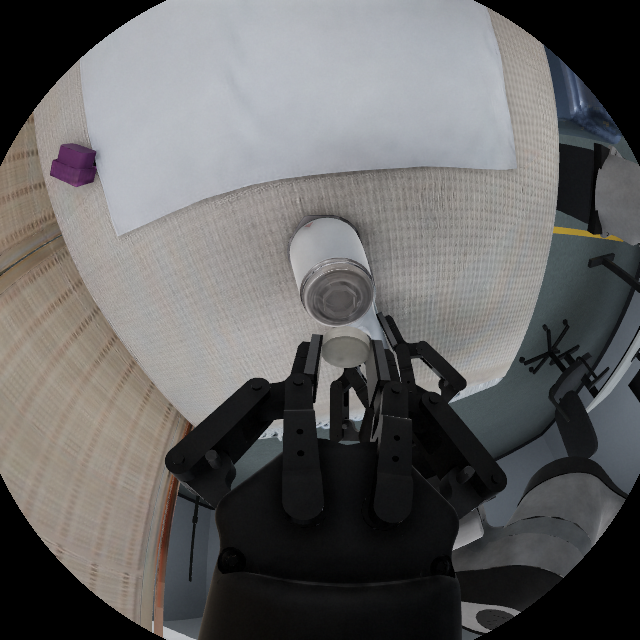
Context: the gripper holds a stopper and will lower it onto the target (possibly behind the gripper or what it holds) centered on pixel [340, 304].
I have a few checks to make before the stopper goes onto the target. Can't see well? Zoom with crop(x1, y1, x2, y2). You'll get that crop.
crop(270, 260, 400, 390)
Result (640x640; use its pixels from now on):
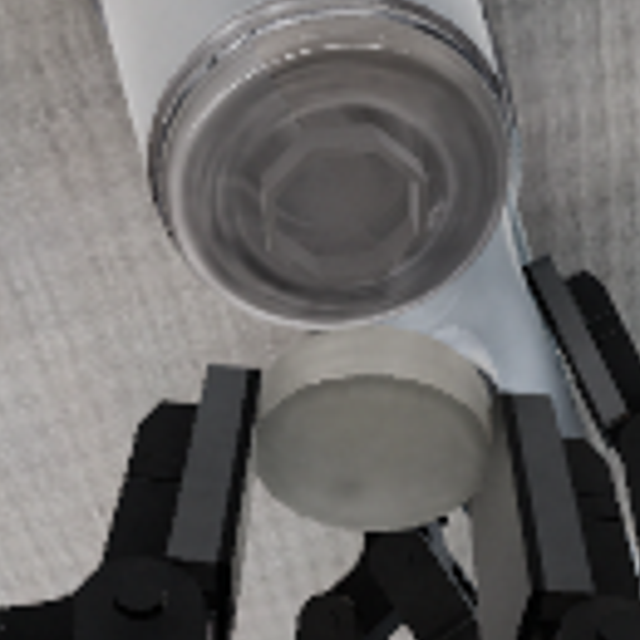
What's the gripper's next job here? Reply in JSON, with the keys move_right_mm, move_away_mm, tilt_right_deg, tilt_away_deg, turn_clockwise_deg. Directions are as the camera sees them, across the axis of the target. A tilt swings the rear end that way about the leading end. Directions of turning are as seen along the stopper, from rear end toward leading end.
{"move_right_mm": 3.0, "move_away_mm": -11.0, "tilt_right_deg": 10, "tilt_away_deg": -3, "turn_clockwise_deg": 0}
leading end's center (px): (372, 411)
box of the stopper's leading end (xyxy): [255, 325, 489, 486]
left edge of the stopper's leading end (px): (258, 423)
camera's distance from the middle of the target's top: 17.1 cm
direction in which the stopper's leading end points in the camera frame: [0.09, -0.66, 0.75]
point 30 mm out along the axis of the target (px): (381, 350)
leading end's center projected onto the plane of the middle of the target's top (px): (342, 282)
